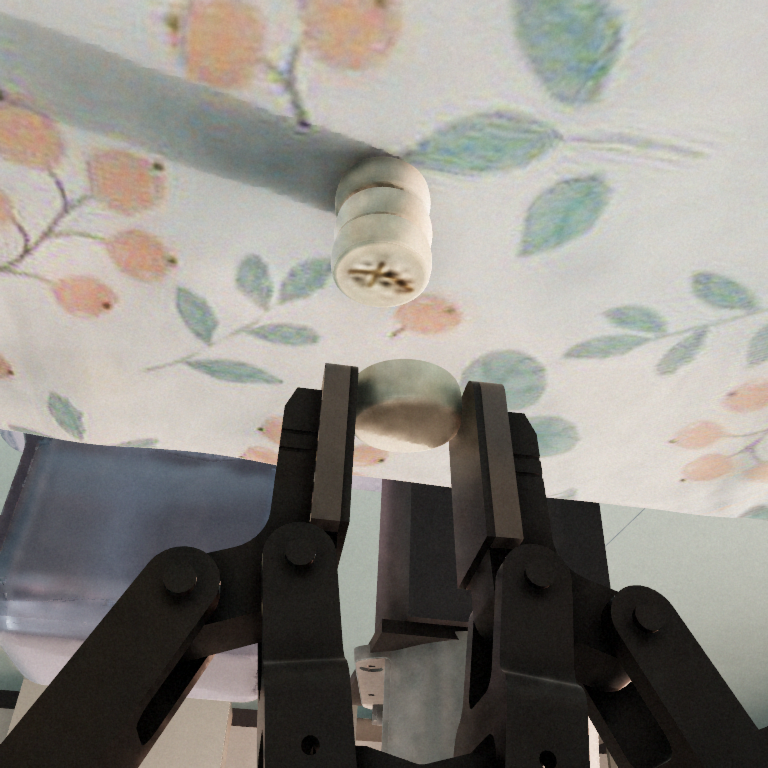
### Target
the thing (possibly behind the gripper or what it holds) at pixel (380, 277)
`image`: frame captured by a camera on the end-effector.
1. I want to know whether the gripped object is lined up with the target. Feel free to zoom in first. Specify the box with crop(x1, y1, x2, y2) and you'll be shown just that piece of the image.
crop(300, 150, 610, 460)
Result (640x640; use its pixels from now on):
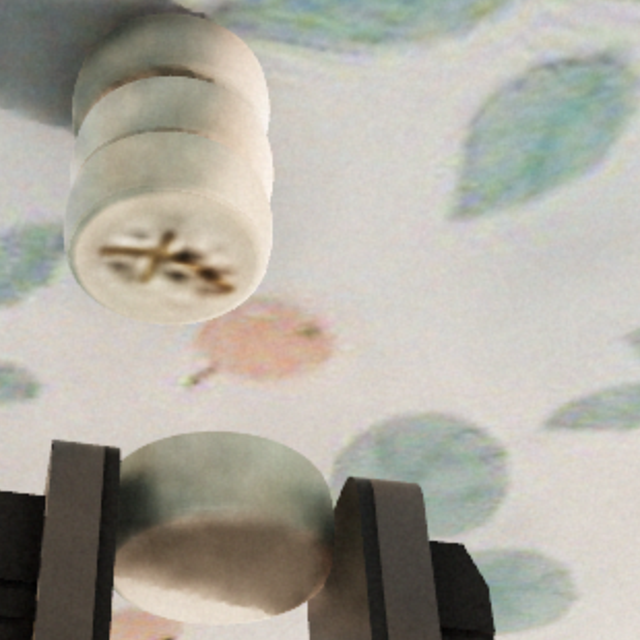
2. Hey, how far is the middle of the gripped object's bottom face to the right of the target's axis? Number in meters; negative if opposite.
0.007
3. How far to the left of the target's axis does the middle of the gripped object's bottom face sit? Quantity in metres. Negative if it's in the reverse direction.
-0.007
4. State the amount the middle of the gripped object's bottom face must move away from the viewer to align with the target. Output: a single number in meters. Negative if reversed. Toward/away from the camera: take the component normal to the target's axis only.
0.000
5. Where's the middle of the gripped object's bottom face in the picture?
[216, 491]
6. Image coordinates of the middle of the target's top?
[166, 262]
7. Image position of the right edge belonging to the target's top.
[268, 267]
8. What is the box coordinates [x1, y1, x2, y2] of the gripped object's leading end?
[103, 425, 330, 549]
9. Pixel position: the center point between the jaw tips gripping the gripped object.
[220, 568]
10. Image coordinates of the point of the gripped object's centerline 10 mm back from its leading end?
[215, 572]
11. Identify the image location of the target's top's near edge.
[168, 188]
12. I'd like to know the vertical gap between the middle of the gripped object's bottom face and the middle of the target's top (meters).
0.032 m
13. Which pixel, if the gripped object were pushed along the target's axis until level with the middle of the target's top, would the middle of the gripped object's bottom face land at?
[223, 266]
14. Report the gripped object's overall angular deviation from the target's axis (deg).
2.0°
